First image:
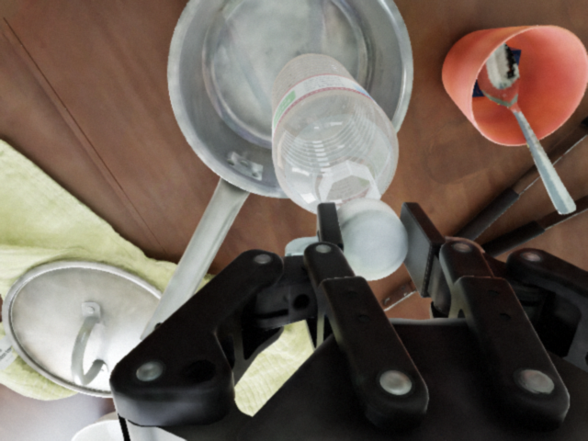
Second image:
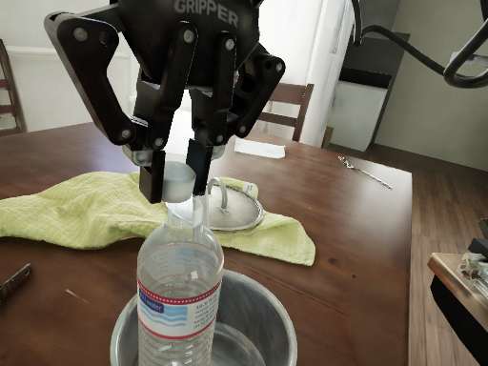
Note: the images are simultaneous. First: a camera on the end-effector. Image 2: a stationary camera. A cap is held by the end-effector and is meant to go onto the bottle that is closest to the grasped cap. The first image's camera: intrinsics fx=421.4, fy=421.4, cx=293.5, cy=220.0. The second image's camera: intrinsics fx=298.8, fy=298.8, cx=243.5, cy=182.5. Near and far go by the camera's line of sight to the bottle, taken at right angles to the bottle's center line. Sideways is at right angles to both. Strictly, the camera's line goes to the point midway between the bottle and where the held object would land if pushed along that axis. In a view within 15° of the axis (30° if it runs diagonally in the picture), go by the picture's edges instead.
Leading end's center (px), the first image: (363, 231)
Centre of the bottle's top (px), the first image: (351, 199)
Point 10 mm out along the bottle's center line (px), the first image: (355, 210)
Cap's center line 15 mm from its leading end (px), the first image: (370, 245)
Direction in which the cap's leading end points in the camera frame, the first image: [-0.01, -0.33, 0.95]
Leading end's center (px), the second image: (171, 190)
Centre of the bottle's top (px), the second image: (185, 204)
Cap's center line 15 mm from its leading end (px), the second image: (174, 172)
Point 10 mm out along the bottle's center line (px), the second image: (186, 191)
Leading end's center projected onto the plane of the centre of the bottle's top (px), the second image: (170, 197)
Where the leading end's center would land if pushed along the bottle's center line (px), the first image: (360, 224)
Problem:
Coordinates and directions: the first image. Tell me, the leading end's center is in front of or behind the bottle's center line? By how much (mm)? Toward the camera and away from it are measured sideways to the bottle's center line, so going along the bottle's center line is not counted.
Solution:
Behind, 13.1 mm
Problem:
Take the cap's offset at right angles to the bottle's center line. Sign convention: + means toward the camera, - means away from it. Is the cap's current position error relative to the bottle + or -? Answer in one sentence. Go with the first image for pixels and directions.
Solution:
The error is -.
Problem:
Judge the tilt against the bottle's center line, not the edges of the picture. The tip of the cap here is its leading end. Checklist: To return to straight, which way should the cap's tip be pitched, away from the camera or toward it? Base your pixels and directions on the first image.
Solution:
The tip should be pitched 11° toward the camera.
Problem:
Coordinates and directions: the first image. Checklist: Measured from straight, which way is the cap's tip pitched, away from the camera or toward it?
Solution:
The tip is pitched 11° away from the camera.
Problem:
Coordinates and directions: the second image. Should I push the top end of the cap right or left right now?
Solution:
Left
